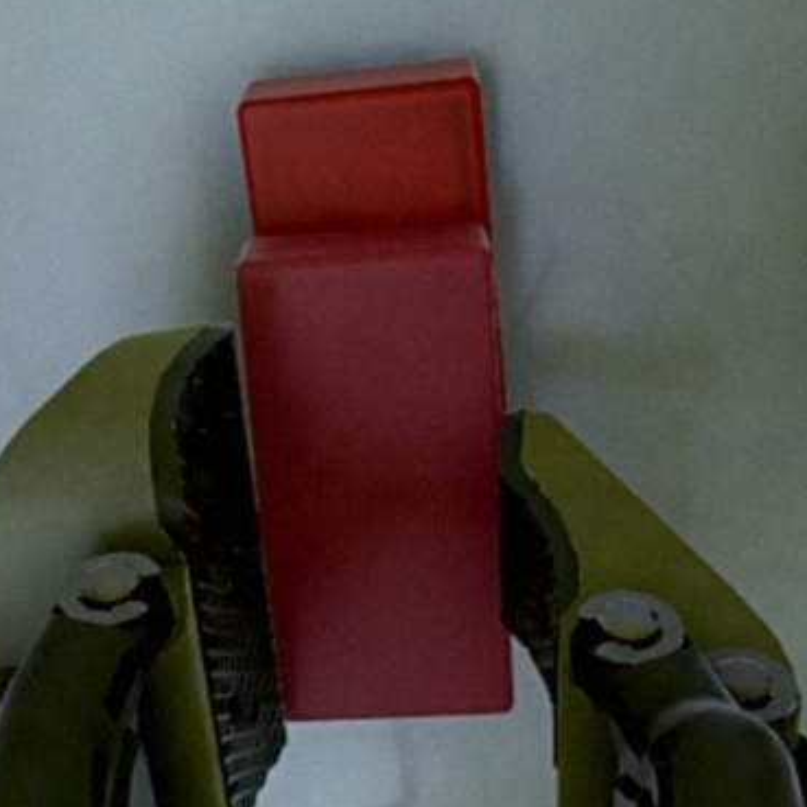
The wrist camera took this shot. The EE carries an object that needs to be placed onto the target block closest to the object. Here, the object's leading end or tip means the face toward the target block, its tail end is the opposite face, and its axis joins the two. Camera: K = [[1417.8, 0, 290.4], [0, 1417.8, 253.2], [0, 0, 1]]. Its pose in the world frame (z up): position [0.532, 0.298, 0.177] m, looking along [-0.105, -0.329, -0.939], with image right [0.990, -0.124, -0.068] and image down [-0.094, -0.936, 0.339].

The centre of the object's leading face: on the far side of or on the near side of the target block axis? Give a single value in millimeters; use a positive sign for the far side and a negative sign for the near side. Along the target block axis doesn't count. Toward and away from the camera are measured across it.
16.7
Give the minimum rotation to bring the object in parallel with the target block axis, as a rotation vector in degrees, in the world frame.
[5, -1, 0]
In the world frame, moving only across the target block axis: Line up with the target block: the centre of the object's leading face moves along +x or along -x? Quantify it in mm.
1.9 mm +x
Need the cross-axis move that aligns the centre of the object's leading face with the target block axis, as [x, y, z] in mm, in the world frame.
[1.9, 16.6, 0.0]
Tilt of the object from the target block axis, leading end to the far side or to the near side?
Far side
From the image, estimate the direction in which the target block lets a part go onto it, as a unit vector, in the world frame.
[0.00, 0.00, -1.00]
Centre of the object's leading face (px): (379, 456)
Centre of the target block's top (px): (381, 323)
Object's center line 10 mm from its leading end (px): (379, 489)
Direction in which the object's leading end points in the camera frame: [0.06, -0.26, 0.96]
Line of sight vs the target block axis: 23°
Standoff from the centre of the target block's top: 3.4 mm
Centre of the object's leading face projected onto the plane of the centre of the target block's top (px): (380, 443)
